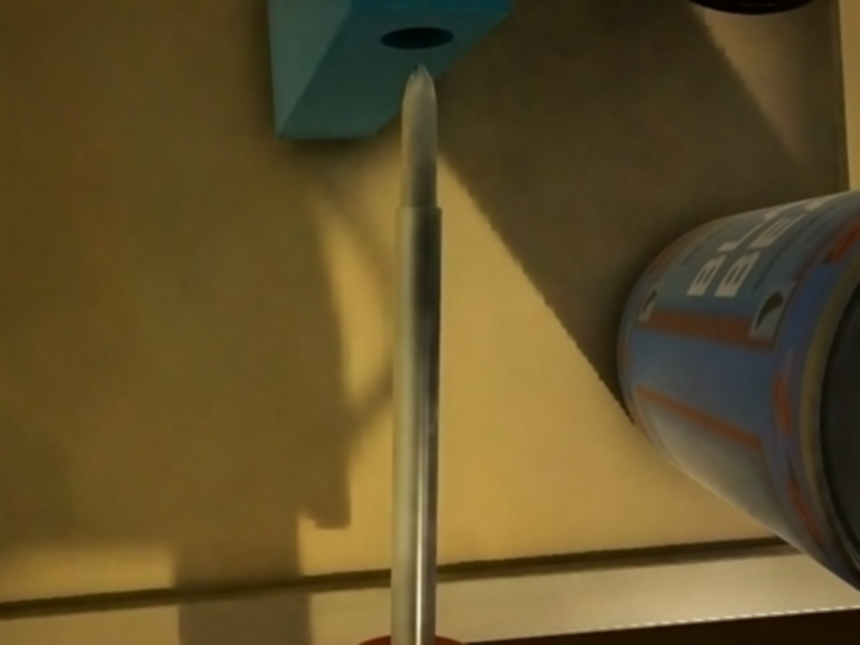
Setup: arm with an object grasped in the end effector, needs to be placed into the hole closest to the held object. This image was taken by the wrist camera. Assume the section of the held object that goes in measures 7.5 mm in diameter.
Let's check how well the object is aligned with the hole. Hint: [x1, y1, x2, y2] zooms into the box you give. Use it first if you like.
[210, 0, 570, 360]
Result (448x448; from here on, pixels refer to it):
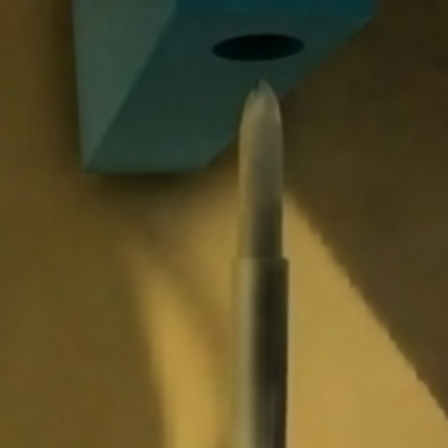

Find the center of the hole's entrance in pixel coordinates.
[258, 48]

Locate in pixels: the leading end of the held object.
[261, 80]

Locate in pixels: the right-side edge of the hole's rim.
[304, 45]

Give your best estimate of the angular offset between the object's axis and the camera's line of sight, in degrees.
80°

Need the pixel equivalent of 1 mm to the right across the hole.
7.8

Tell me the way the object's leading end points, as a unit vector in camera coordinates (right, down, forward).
[0.01, -0.99, -0.11]

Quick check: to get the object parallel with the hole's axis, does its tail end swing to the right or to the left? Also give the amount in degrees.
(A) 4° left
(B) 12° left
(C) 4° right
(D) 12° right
C

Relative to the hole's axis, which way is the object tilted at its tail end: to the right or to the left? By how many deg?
left, 4°

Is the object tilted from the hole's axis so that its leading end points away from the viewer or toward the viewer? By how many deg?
toward, 4°

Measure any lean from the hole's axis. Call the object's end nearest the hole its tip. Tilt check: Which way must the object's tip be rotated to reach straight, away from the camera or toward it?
The tip must be rotated 4° away from the camera.

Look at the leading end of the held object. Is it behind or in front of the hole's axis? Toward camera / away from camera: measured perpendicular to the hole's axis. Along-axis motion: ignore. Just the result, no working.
in front

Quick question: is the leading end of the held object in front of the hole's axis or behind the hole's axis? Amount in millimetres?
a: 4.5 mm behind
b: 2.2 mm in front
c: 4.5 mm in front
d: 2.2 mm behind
c

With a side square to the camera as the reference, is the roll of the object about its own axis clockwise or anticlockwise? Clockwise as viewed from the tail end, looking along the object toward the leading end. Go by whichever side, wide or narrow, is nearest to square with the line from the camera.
clockwise
